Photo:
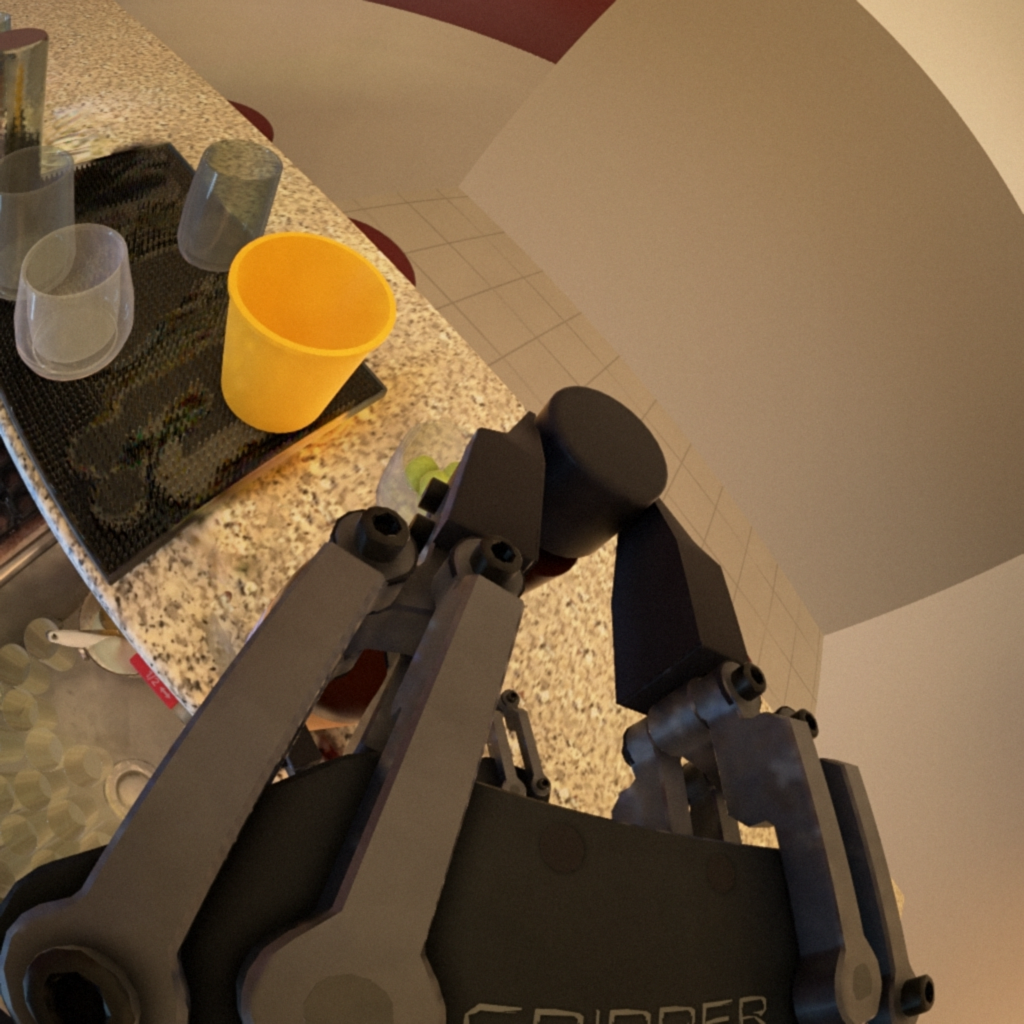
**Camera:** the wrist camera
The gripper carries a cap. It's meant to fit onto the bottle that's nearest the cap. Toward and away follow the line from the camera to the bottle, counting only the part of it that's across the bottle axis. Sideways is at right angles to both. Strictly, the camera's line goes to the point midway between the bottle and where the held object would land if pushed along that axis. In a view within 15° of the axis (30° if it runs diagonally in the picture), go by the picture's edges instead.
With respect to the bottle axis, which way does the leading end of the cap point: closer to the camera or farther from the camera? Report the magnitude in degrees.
0°
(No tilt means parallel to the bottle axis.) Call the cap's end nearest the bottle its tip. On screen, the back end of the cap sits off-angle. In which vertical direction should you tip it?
Down
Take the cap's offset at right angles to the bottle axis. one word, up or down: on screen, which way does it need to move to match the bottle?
down
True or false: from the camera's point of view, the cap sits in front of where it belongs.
False
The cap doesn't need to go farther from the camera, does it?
No, it doesn't.
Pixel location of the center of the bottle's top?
[539, 519]
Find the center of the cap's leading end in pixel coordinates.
[554, 500]
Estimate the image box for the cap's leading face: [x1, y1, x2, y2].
[496, 450, 606, 558]
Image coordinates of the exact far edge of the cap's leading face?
[587, 479]
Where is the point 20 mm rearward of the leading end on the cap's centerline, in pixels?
[603, 448]
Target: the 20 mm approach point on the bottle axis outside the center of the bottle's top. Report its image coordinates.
[598, 481]
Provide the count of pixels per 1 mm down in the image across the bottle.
4.3
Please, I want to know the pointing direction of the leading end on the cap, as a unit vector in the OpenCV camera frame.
[-0.47, 0.54, 0.70]
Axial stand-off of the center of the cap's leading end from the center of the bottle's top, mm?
3 mm
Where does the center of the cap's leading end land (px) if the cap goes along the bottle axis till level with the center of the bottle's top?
[546, 506]
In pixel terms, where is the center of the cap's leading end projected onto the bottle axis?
[548, 514]
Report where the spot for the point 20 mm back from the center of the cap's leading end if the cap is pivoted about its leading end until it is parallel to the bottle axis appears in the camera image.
[613, 461]
